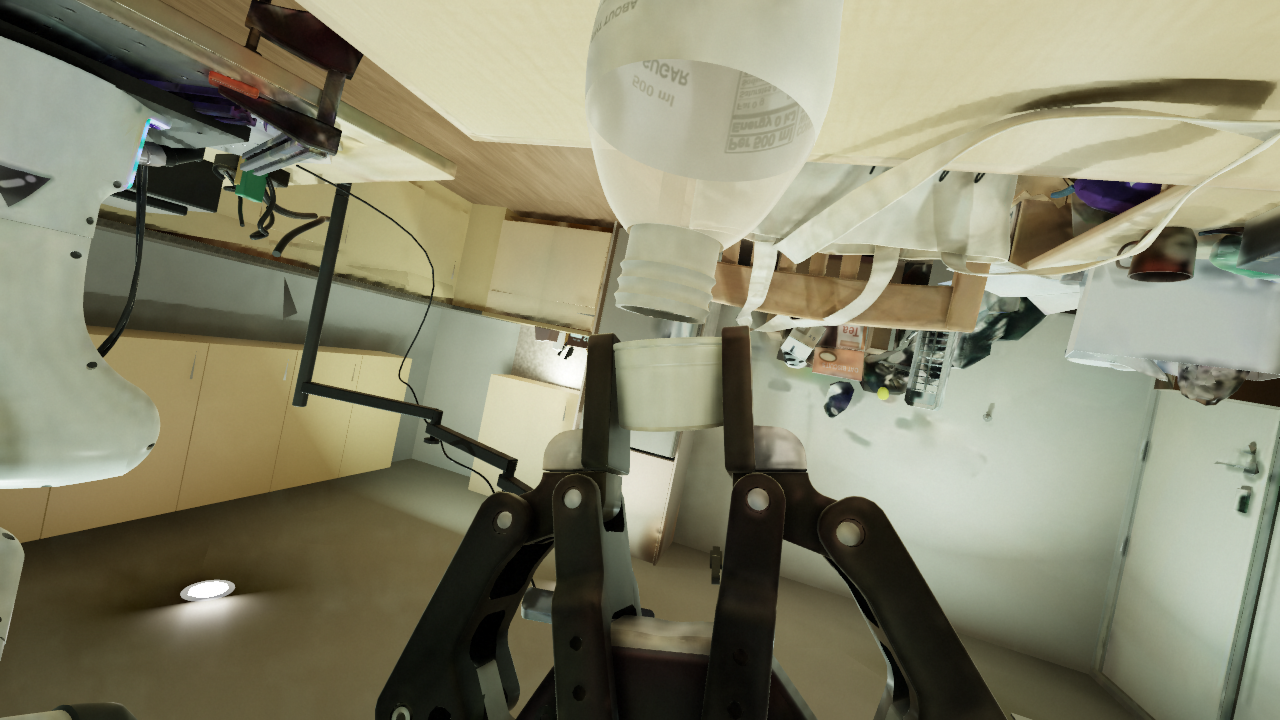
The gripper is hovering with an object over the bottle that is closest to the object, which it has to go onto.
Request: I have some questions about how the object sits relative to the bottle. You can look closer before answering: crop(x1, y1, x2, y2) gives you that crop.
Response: crop(570, 270, 790, 490)
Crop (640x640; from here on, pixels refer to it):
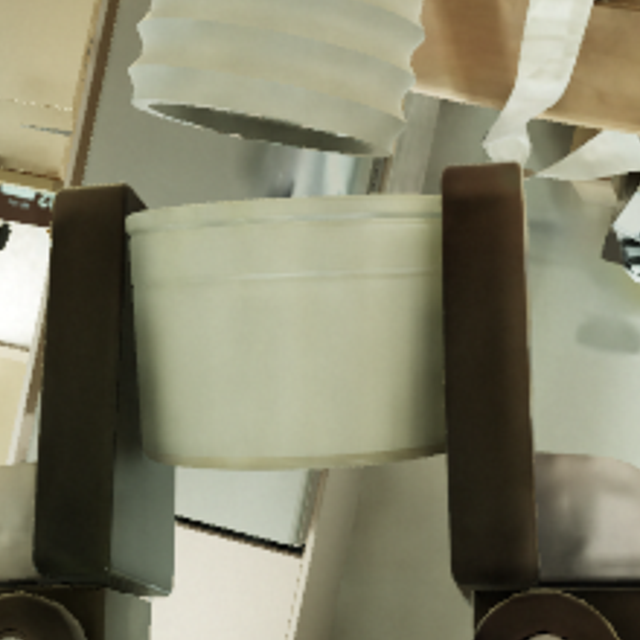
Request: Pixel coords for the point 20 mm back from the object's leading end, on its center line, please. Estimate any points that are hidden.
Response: [301, 416]
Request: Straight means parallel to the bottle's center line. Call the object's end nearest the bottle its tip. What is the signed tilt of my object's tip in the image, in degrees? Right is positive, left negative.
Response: -14.4°
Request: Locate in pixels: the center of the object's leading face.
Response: [291, 208]
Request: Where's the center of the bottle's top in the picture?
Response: [260, 129]
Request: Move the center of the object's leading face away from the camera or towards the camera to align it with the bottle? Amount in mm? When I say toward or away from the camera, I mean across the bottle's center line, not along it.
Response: Unclear from this view: probably between 11 mm towards and 1 mm away. I'd look again from closer, or from another side.
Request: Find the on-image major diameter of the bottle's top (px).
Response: 265 px
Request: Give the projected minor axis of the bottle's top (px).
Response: 26 px
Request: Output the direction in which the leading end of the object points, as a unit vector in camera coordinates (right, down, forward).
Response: [-0.05, -1.00, 0.03]
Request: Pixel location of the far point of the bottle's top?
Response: [260, 141]
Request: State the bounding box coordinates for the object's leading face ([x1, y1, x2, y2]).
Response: [124, 193, 461, 221]
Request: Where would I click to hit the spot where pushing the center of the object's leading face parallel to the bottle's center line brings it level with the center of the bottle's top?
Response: [305, 141]
